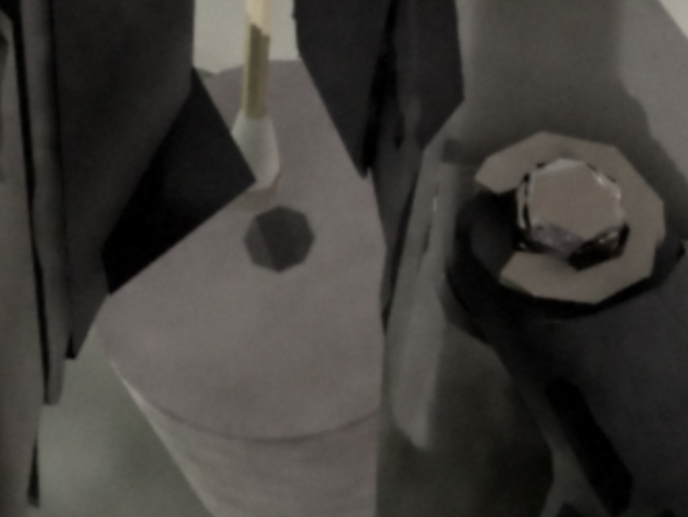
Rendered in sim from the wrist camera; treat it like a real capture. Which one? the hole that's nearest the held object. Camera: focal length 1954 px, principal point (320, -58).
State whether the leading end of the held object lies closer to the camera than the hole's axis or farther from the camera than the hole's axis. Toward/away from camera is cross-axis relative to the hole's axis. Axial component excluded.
closer

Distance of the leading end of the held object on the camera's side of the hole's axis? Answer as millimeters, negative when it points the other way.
3

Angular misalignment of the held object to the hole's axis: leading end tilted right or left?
left

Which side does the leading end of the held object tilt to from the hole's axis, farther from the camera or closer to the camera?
closer

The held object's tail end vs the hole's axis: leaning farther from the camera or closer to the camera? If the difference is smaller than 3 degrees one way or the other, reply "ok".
farther

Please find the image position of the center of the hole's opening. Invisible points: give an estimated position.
(279, 238)

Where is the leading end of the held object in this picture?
(249, 200)

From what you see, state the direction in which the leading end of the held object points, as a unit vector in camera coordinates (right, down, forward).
[-0.06, 0.68, 0.73]

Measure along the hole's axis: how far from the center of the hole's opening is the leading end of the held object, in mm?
17 mm

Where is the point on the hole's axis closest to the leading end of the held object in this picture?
(253, 167)

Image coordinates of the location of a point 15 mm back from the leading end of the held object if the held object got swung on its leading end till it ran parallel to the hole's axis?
(222, 129)

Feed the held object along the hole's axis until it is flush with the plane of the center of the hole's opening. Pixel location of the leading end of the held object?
(276, 270)
